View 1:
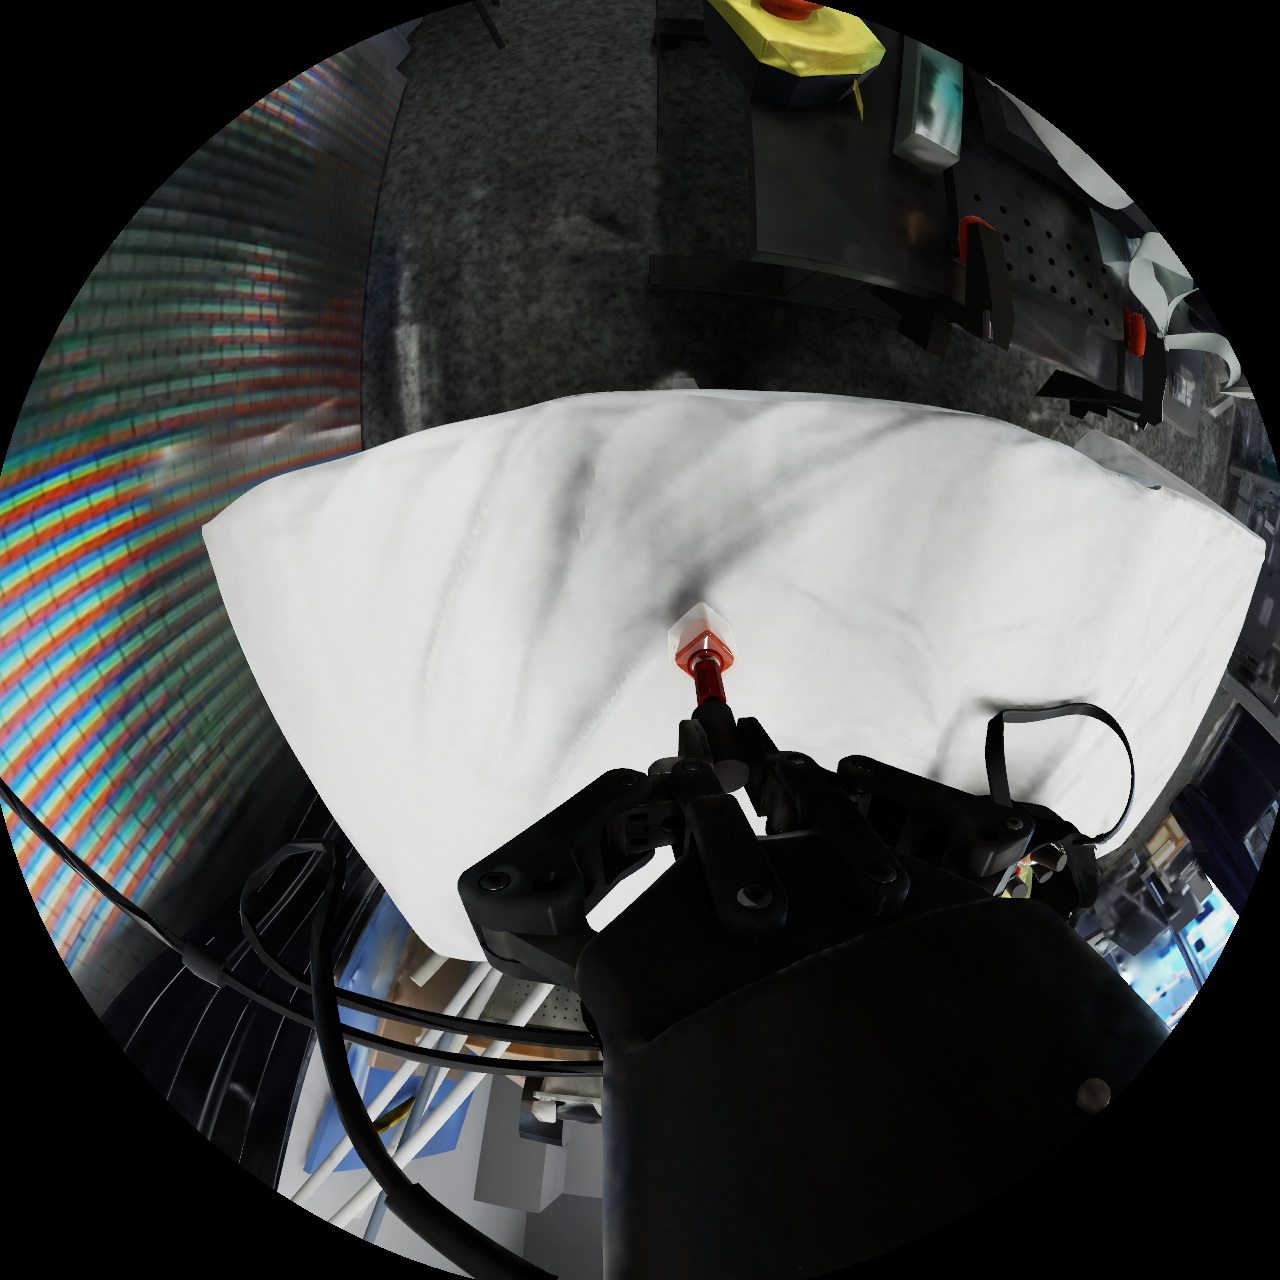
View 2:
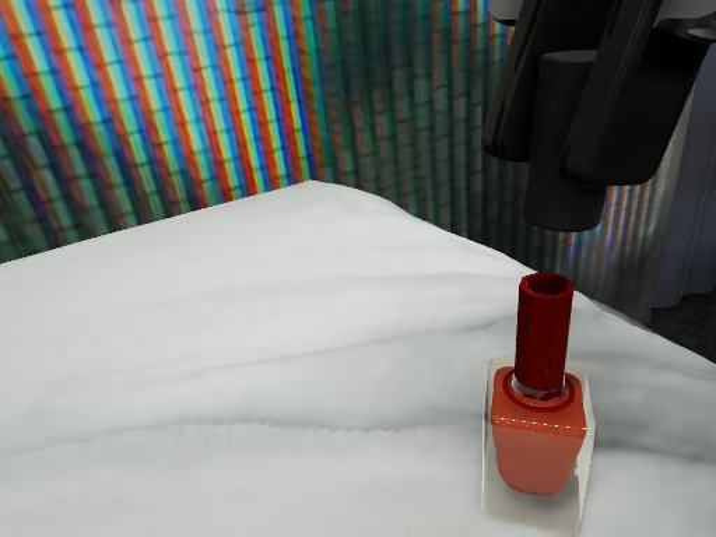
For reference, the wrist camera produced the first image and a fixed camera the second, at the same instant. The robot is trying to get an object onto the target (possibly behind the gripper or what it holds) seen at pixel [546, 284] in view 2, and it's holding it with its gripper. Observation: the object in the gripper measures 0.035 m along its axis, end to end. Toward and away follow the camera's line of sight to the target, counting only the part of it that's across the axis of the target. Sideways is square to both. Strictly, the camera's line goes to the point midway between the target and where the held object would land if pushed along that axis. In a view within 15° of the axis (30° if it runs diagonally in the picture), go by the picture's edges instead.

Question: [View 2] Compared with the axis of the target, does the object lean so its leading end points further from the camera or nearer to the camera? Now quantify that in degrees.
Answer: 1 degree further
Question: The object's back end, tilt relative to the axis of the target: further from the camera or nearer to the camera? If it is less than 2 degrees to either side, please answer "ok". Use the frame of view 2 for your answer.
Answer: ok
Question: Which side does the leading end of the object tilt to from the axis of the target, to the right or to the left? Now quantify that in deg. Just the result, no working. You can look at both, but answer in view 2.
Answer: 3 degrees left
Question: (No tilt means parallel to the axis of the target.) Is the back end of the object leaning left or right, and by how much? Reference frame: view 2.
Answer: Right, 3°
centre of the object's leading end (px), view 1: (711, 717)
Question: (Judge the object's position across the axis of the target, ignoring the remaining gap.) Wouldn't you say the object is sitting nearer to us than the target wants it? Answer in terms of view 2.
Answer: No
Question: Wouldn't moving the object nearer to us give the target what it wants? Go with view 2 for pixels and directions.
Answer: Yes
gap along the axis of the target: 15.2 mm
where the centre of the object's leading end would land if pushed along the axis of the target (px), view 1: (708, 694)
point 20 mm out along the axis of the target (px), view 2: (553, 205)
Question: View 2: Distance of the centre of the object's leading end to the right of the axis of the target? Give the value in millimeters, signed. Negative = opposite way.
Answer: 1.7
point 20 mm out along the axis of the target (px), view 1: (717, 734)
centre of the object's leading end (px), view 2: (560, 217)
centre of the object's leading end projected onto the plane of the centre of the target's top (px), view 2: (555, 274)
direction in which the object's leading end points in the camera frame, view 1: [-0.02, -0.46, 0.89]
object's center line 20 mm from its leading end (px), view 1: (719, 750)
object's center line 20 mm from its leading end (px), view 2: (574, 129)
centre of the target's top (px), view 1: (712, 704)
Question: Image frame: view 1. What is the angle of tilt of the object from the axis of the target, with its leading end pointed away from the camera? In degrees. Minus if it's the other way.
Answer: 1
